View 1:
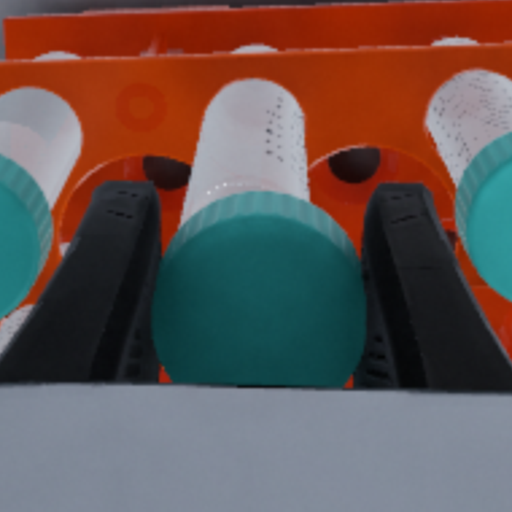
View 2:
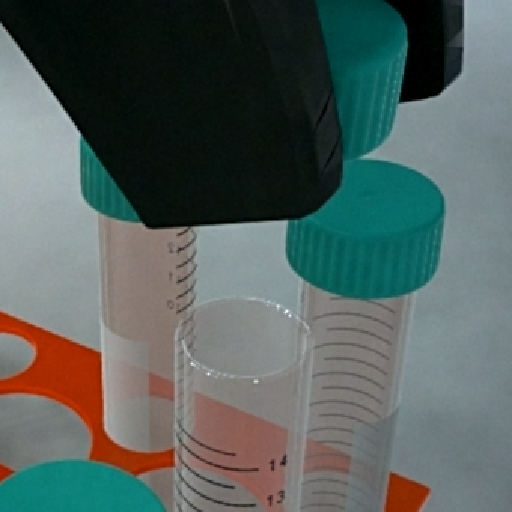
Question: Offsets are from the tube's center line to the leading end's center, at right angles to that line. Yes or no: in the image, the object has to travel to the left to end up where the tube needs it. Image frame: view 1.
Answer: Yes
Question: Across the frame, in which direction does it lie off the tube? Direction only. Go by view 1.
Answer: right
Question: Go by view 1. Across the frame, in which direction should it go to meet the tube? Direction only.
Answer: left
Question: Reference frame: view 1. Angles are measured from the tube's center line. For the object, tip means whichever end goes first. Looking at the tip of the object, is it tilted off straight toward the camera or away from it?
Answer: Away
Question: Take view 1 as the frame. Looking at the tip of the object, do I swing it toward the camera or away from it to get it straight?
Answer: Toward
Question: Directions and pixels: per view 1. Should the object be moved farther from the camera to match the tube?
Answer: Yes
